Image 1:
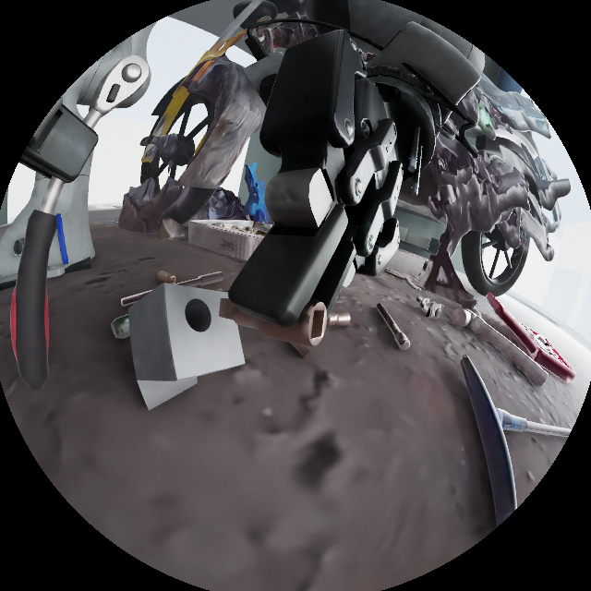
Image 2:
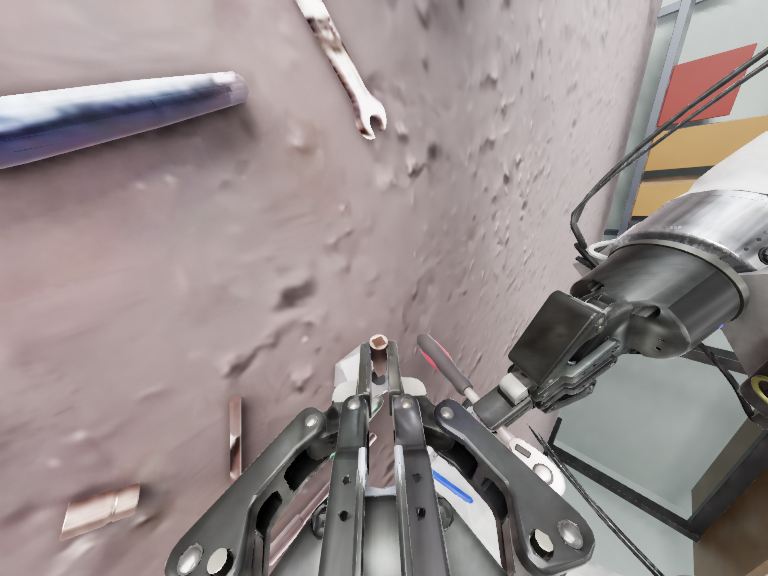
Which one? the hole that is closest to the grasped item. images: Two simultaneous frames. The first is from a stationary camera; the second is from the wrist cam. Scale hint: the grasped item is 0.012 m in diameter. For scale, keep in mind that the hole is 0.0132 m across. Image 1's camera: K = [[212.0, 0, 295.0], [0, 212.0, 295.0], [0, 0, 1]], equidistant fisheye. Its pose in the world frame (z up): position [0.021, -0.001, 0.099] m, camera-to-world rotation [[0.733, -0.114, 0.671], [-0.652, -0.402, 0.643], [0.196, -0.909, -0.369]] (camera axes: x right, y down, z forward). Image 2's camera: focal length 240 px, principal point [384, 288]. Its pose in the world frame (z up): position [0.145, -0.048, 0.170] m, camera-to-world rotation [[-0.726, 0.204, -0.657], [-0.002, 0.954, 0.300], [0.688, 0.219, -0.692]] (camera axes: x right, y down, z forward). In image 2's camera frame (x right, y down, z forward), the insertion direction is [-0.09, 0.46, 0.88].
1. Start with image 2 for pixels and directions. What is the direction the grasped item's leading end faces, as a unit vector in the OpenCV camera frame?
[0.01, 0.76, 0.65]
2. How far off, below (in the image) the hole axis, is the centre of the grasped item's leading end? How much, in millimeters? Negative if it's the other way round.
-0.6
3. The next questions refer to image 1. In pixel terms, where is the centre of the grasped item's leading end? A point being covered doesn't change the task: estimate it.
[225, 307]
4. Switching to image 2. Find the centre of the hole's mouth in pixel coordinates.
[379, 375]
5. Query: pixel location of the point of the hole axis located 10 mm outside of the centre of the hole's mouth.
[380, 373]
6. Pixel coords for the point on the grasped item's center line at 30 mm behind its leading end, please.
[378, 345]
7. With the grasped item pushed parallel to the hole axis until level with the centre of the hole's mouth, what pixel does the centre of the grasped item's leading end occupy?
[378, 374]
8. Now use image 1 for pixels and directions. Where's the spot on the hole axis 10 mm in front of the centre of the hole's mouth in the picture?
[215, 308]
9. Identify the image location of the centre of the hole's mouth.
[198, 315]
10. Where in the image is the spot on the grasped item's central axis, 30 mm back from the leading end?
[304, 321]
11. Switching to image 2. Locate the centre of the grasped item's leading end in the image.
[380, 371]
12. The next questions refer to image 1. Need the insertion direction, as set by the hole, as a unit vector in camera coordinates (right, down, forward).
[-0.88, 0.28, 0.38]
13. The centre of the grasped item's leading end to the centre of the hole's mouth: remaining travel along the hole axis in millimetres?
14.9 mm
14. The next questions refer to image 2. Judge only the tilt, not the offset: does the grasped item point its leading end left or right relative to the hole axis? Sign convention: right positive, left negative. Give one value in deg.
6
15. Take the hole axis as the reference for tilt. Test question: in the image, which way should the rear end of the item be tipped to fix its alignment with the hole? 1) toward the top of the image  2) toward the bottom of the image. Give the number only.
2
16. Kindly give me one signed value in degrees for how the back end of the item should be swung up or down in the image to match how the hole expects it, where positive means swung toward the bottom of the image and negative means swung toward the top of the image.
+22°
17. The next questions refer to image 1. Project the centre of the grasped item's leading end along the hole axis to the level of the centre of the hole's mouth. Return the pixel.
[199, 317]
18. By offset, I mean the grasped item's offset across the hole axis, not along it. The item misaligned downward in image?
Yes
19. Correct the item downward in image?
No
